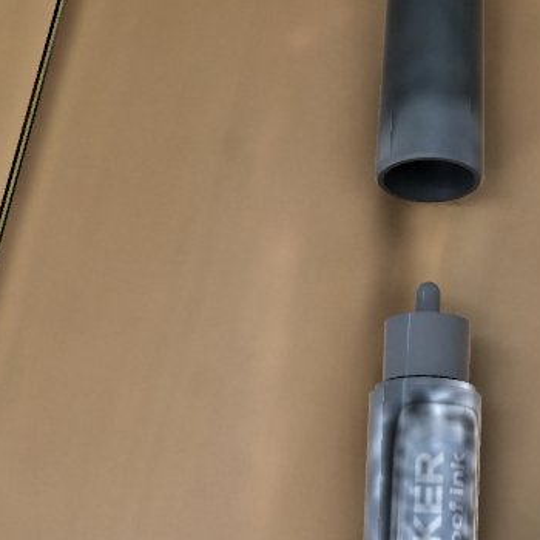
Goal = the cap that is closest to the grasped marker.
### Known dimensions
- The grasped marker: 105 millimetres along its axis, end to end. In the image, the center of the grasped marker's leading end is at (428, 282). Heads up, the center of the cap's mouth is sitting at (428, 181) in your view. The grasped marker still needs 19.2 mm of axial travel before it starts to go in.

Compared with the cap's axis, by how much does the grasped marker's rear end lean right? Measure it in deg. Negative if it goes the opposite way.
0
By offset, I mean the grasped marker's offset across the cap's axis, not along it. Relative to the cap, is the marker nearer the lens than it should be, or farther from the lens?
Nearer
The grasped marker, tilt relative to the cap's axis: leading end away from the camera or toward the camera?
Toward
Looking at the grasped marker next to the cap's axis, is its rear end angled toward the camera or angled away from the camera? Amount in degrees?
2° away
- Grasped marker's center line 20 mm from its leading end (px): (424, 397)
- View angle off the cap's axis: 65°
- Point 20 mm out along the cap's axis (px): (425, 292)
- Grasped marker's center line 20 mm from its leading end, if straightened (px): (425, 397)
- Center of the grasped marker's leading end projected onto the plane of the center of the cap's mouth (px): (432, 173)
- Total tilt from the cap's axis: 2°
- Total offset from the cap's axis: 3.0 mm
